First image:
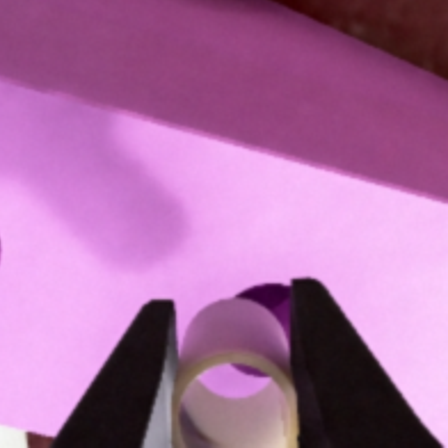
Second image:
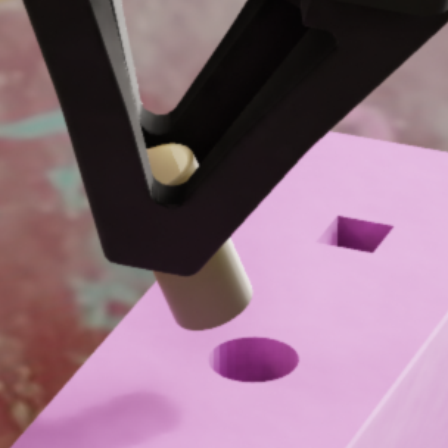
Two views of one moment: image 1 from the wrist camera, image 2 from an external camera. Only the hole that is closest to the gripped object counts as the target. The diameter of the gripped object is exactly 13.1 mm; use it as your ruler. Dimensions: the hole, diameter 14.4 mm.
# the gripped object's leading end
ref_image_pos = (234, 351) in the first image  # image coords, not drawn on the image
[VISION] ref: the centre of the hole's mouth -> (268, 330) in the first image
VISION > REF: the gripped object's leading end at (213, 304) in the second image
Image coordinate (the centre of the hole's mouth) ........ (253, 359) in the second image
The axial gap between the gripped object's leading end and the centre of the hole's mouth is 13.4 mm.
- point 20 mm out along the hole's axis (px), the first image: (293, 423)
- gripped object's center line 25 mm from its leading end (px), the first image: (234, 415)
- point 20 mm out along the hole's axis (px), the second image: (252, 249)
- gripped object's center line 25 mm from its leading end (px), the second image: (158, 179)
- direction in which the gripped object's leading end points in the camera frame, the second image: [0.36, 0.77, 0.52]
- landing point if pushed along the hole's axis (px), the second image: (214, 378)
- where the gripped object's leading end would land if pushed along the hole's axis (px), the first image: (223, 295)
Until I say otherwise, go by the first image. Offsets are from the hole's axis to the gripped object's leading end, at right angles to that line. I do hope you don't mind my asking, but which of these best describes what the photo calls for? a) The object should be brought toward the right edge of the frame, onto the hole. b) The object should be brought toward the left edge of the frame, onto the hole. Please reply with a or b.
a
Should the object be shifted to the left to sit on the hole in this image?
No
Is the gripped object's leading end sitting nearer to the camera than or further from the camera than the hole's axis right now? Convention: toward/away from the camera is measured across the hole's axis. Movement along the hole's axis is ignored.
nearer
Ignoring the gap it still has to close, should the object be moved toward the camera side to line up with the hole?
No
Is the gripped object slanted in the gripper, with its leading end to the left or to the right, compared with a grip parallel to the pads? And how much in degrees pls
0°
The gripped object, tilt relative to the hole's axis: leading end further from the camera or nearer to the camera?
further
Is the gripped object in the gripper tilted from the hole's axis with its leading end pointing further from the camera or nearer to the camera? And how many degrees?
further, 20°
